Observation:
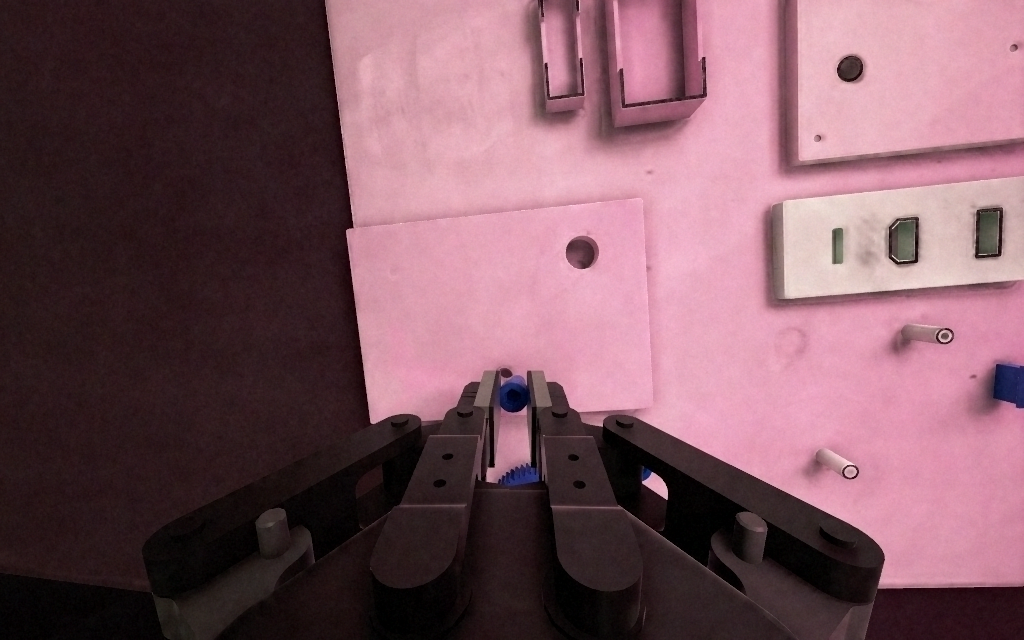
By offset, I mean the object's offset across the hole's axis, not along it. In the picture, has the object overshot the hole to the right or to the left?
It has overshot to the right.
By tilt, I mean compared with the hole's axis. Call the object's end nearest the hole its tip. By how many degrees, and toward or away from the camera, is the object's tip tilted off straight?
2.6 degrees, away from the camera.
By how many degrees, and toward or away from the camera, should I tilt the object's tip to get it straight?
2.6 degrees, toward the camera.
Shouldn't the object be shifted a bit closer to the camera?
No
